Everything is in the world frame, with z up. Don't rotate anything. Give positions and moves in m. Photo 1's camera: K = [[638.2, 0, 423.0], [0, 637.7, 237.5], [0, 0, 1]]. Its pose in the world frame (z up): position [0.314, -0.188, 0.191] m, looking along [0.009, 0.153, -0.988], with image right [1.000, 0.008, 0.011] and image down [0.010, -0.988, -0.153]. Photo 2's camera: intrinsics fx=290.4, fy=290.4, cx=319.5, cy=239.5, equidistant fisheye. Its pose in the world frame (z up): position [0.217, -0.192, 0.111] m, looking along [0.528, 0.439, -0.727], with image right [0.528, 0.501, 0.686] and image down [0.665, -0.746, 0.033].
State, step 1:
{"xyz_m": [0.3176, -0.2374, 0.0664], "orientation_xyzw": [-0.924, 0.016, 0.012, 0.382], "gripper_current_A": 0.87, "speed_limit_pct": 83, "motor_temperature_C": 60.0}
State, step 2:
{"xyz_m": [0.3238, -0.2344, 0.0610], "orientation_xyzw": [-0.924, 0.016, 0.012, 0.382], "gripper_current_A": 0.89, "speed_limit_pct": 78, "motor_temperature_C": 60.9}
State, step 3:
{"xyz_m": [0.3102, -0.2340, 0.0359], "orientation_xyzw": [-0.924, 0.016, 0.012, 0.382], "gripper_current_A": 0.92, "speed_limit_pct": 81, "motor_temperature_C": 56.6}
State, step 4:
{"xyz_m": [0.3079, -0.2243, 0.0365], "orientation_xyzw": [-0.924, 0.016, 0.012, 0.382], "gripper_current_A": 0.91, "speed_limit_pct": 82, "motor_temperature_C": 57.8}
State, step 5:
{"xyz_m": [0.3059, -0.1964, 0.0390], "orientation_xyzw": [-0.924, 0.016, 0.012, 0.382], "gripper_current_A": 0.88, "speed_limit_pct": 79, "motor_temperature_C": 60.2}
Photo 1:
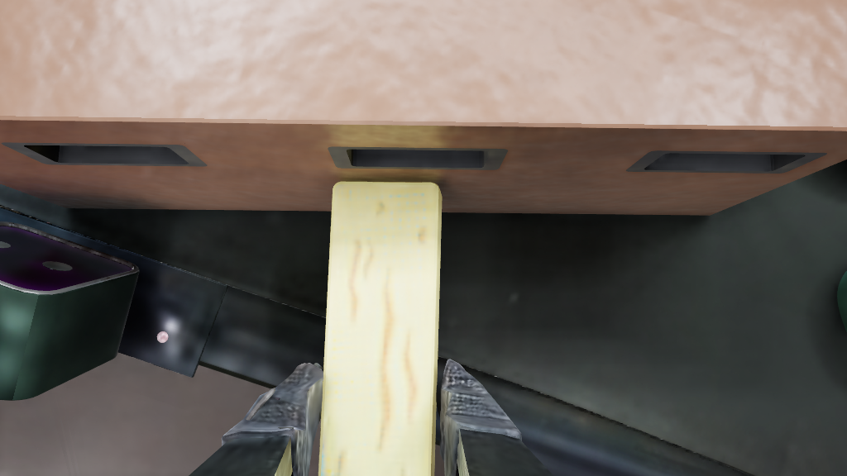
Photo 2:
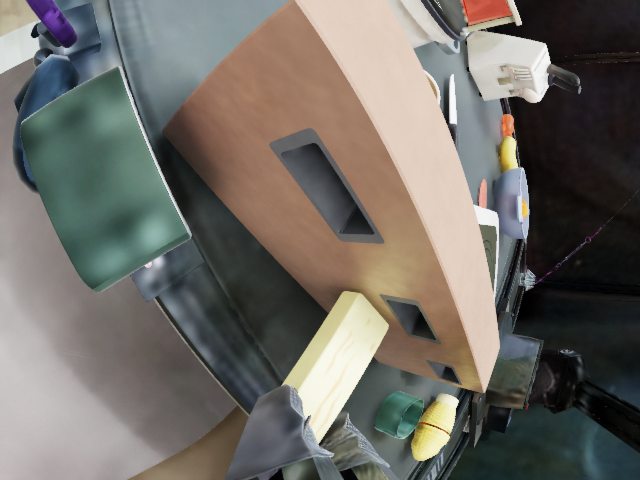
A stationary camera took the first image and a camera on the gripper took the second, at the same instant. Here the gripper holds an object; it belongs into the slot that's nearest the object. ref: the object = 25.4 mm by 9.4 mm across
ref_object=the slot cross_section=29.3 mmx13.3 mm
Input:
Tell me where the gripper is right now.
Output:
[0.3059, -0.1964, 0.0390]
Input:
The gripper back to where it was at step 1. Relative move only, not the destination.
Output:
[0.0117, -0.0410, 0.0274]
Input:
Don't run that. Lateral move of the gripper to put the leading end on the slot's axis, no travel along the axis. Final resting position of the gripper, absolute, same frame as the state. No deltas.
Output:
[0.3129, -0.1964, 0.0569]
